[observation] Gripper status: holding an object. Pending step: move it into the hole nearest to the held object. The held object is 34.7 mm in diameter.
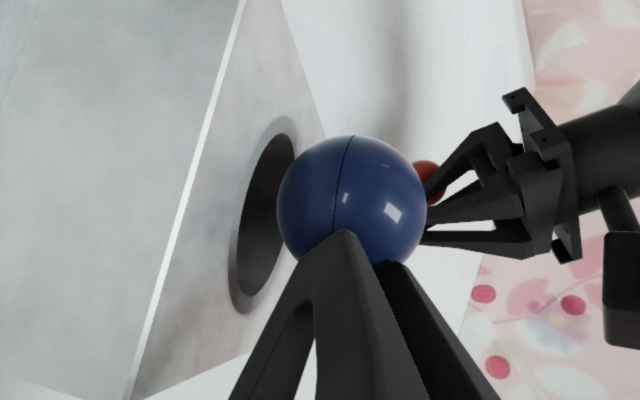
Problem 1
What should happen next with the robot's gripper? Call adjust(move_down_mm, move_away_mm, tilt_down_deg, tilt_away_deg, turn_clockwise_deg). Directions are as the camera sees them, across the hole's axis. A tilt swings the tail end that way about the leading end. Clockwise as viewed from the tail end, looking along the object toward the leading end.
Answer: adjust(3.9, 0.3, 5, 5, 0)
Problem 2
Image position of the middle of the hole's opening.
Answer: [270, 215]
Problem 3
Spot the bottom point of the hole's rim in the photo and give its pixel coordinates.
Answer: [253, 296]
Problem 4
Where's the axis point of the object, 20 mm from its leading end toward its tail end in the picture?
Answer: [361, 210]
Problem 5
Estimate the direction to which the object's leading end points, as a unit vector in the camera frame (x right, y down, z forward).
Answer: [-0.96, -0.10, 0.26]
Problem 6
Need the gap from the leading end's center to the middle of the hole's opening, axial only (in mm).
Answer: 2.2
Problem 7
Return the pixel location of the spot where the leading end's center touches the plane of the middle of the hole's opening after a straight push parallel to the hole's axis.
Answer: [273, 199]
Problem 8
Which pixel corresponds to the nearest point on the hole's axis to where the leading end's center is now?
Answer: [278, 216]
